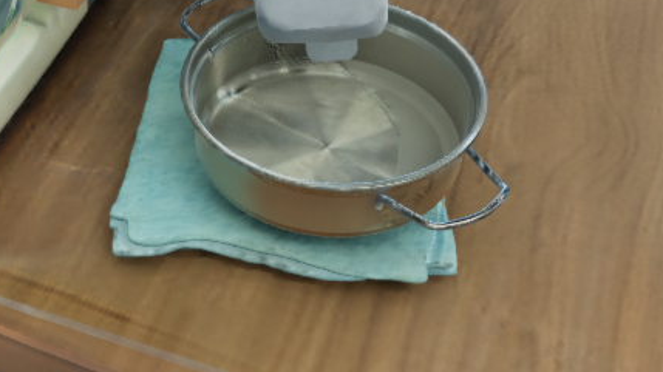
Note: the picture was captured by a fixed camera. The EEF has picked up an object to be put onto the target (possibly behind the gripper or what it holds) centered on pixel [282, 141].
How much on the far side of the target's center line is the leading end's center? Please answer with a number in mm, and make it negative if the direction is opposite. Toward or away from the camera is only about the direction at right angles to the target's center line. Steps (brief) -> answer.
Leading end at (325, 148), target at (282, 141)
Gap along the axis ≈ 5.4 mm
Pushed straight on, it lands at (323, 159)
Its miss has a component of 12.9 px to the near side
Scale that way ≈ 1.94 px/mm
Offset = 12.9 / 1.94 = 6.6 mm
So: -6.6
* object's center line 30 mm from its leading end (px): (330, 82)
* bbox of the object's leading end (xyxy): [202, 70, 453, 240]
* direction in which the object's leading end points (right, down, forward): [0.07, 0.78, 0.62]
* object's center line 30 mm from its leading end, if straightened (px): (332, 82)
